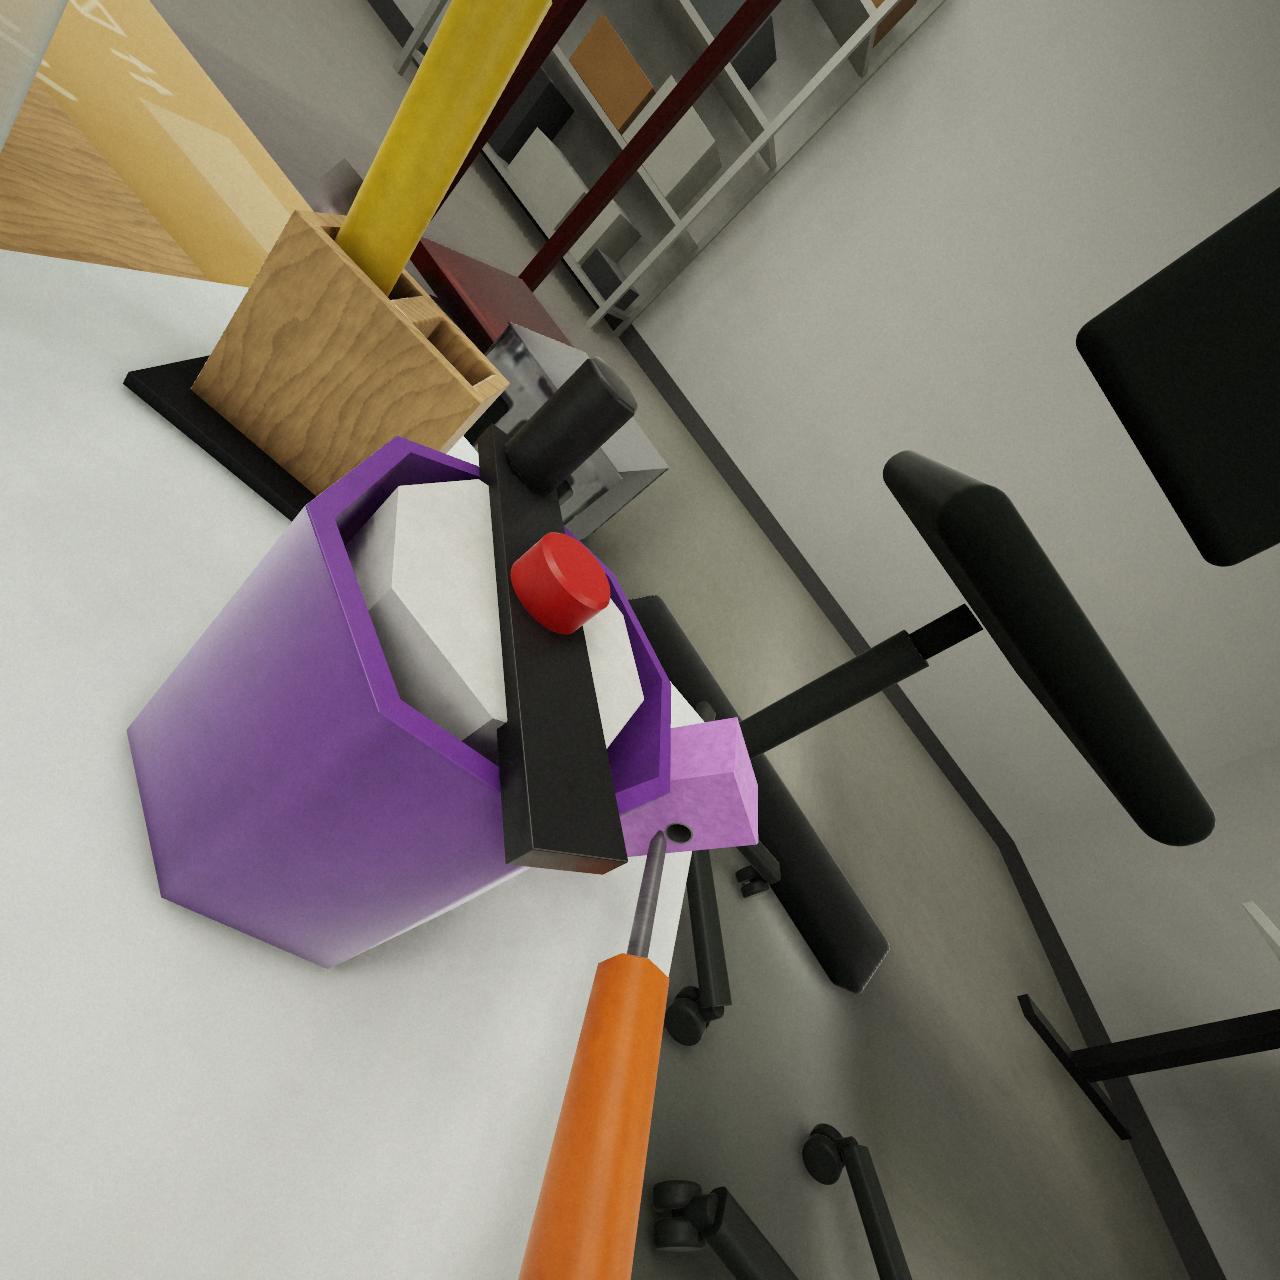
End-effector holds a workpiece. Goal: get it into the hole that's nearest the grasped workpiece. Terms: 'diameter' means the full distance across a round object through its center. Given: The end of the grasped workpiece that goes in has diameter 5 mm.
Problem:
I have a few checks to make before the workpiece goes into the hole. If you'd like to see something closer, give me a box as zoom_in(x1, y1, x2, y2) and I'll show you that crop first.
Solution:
zoom_in(600, 790, 750, 940)
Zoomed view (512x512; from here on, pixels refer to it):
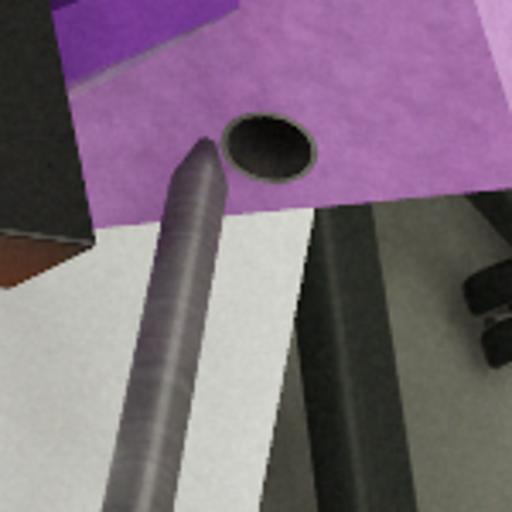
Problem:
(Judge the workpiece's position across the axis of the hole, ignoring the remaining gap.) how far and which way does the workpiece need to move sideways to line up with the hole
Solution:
5 mm right
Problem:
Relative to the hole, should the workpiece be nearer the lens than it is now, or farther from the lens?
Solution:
Farther
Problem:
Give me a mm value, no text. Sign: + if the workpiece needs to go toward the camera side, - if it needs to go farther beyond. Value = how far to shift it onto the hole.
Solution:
-2
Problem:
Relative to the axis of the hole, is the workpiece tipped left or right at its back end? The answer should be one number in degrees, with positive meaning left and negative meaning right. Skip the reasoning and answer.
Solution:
0
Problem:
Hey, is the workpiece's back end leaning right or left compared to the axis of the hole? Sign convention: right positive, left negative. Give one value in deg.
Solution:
0
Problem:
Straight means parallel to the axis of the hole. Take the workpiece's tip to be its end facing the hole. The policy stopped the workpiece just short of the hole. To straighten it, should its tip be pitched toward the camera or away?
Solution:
Its tip should be pitched toward the camera.
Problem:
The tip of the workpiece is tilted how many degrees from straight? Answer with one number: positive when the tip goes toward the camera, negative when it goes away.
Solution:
-3°
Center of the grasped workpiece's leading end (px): (207,143)
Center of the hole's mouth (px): (268,148)
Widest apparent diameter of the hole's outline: 86 px
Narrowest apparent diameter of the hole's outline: 61 px
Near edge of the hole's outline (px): (274,117)
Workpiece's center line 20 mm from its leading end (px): (171,329)
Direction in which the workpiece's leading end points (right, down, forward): [0.17, -0.42, 0.89]
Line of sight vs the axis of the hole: 46 deg
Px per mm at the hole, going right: 11.5
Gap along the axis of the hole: 3 mm
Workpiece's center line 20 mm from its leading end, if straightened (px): (169,337)
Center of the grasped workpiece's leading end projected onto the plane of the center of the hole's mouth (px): (211,121)
